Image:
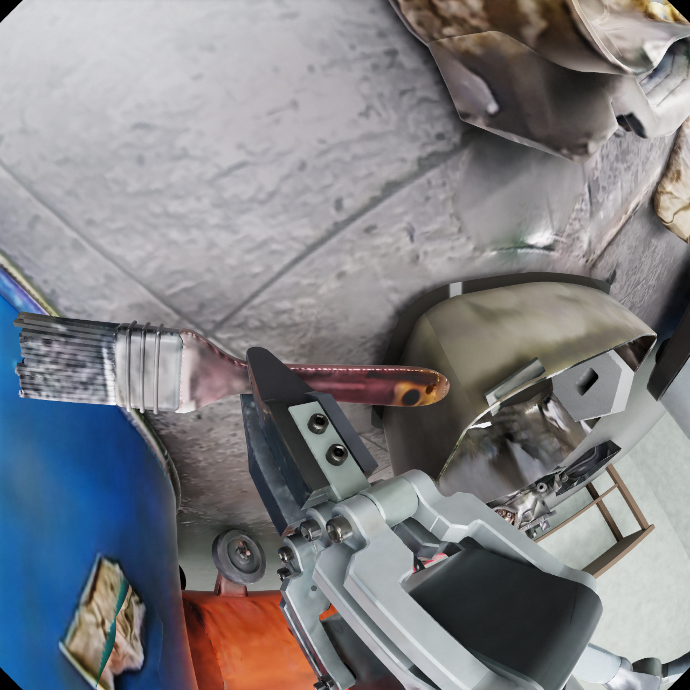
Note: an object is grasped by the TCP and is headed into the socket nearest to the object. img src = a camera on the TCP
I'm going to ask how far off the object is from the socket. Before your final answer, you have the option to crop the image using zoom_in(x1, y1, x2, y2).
zoom_in(270, 220, 690, 640)
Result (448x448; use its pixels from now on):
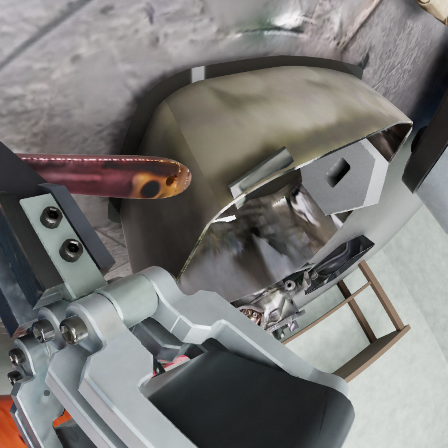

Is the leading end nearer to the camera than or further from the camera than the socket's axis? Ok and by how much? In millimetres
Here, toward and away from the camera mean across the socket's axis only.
further, 12.3 mm

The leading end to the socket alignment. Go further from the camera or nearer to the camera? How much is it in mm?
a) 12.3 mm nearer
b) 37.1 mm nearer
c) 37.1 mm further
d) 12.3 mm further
a

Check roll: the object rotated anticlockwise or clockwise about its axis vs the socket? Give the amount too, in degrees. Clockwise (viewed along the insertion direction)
anticlockwise, 23°

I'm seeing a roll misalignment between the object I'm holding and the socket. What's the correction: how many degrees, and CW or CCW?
23° CW

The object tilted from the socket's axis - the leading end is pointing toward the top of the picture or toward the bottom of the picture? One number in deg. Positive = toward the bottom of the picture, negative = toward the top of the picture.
-1

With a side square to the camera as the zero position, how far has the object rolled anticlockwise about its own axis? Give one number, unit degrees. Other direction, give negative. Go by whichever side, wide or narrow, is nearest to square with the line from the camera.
-23
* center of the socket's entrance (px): (337, 172)
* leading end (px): (187, 178)
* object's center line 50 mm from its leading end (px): (95, 175)
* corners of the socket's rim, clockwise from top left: (341, 155), (351, 167), (332, 188), (323, 177)
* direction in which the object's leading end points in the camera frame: [0.89, 0.10, 0.45]
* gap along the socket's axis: 163.4 mm
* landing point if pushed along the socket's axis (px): (322, 184)
